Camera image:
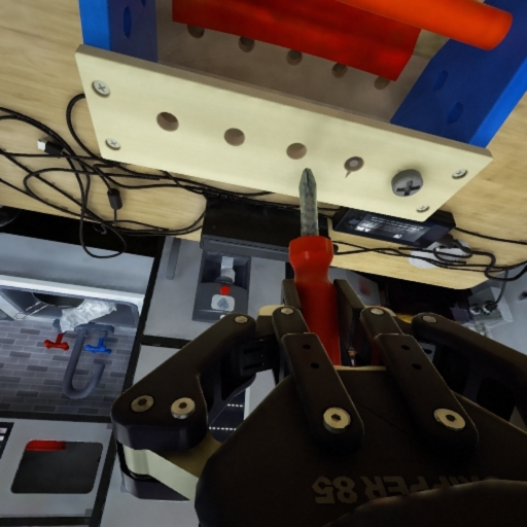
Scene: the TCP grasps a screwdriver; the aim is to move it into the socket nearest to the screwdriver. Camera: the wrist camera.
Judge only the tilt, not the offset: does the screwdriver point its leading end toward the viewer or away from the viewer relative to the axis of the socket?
toward

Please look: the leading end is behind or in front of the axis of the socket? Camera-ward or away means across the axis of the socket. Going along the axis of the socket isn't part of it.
behind

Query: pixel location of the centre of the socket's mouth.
(296, 151)

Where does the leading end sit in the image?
(307, 169)

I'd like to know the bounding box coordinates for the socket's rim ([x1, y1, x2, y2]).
[287, 143, 306, 158]

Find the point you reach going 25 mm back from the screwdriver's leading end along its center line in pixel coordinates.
(308, 203)

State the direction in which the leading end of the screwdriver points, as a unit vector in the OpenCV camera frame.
[0.02, -0.93, 0.36]

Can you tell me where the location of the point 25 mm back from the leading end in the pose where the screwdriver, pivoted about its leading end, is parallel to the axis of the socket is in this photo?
(308, 199)

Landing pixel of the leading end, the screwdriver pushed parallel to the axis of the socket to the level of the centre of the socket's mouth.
(306, 156)
